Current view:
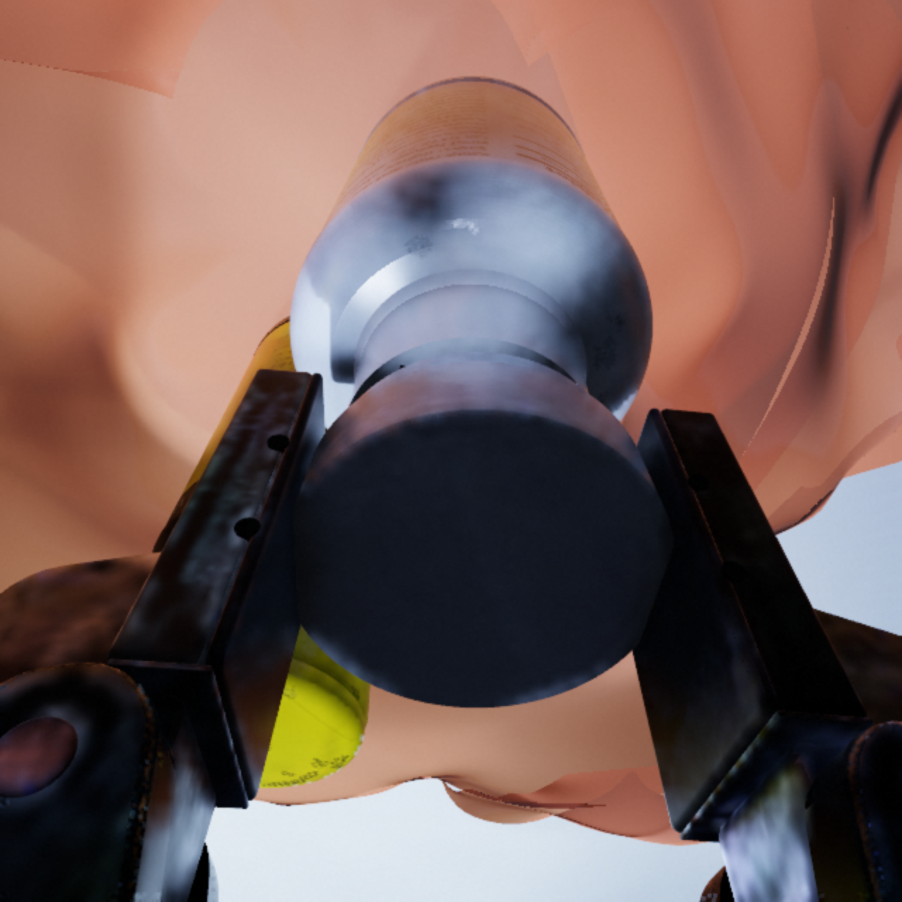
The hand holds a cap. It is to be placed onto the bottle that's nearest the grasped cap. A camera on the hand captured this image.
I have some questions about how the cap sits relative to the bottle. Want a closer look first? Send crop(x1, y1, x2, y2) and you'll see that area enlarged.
crop(250, 210, 770, 730)
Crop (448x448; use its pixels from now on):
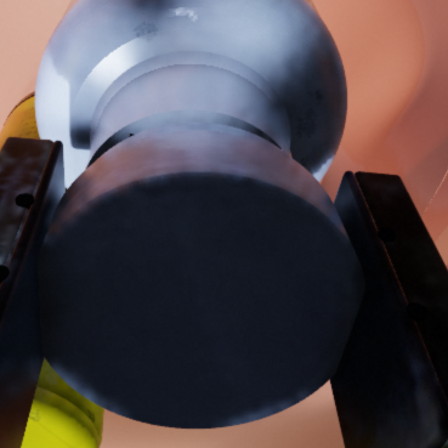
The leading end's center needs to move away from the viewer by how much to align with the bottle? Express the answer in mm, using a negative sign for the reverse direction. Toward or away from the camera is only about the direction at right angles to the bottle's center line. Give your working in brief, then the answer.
Leading end at (193, 241), bottle at (189, 206)
Gap along the axis ≈ 5.3 mm
Pushed straight on, it lands at (193, 217)
Its miss has a component of 11.5 px away from the viewer
Scale that way ≈ 5.19 px/mm
Offset = 11.5 / 5.19 = 2.2 mm
=> -2.2
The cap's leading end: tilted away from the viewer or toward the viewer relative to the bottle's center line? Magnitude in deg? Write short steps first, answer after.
If it were straight, the cap would be seen about 42° from end-on
It's seen about 35° from end-on
Its rear end leans 42 - 35 = 7° toward the viewer, so its leading end points away from the viewer
=> away, 7 deg
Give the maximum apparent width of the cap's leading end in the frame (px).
258 px
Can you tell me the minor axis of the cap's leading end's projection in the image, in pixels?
212 px
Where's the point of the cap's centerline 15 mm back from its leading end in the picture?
(195, 313)
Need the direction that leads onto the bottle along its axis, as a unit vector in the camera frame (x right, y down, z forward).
[0.03, -0.63, 0.78]
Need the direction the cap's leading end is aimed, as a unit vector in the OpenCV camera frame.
[0.01, -0.52, 0.85]
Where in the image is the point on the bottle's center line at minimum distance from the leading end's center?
(189, 230)
